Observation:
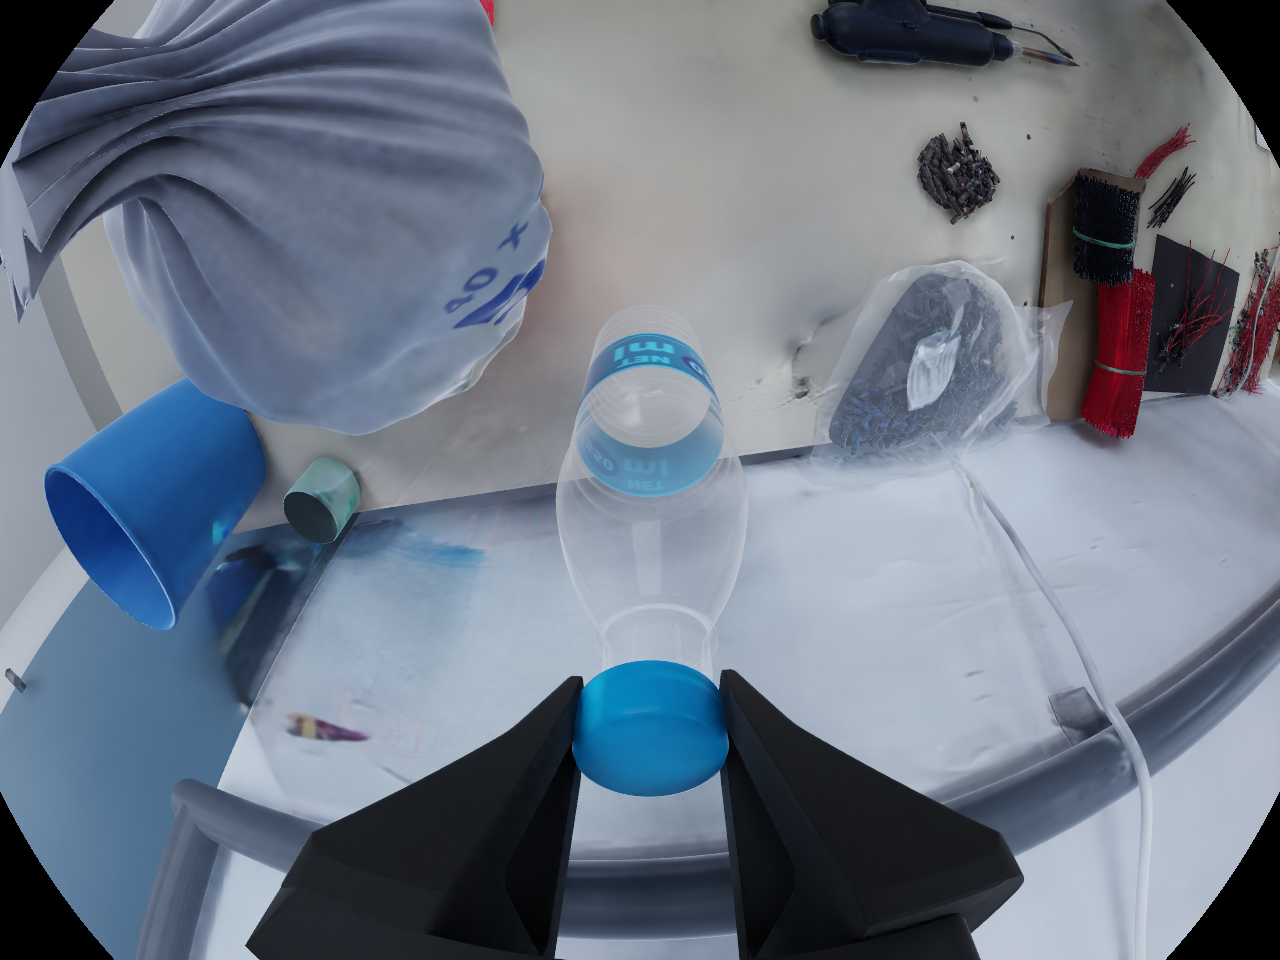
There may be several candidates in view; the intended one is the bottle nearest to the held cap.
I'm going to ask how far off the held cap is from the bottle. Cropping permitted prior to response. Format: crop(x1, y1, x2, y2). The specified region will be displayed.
crop(530, 560, 800, 830)
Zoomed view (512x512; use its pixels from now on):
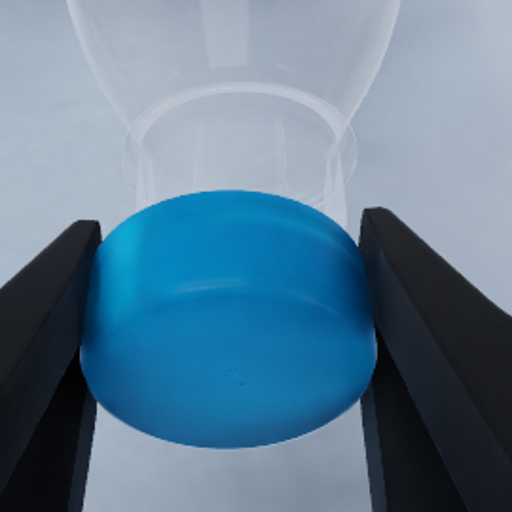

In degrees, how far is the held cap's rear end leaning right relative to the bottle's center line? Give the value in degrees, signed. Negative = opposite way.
0

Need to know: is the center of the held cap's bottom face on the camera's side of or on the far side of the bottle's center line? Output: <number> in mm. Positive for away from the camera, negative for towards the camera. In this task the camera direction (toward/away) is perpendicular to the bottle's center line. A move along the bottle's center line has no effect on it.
-0.6

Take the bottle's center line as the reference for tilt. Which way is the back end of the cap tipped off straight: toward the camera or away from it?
The back end is tipped toward the camera.

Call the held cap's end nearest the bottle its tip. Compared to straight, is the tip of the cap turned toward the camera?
No
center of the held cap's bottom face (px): [227, 286]
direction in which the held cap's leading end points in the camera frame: [0.00, -0.36, 0.93]
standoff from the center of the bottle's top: 6.4 mm
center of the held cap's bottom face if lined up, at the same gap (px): [242, 288]
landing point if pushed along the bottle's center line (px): [226, 241]
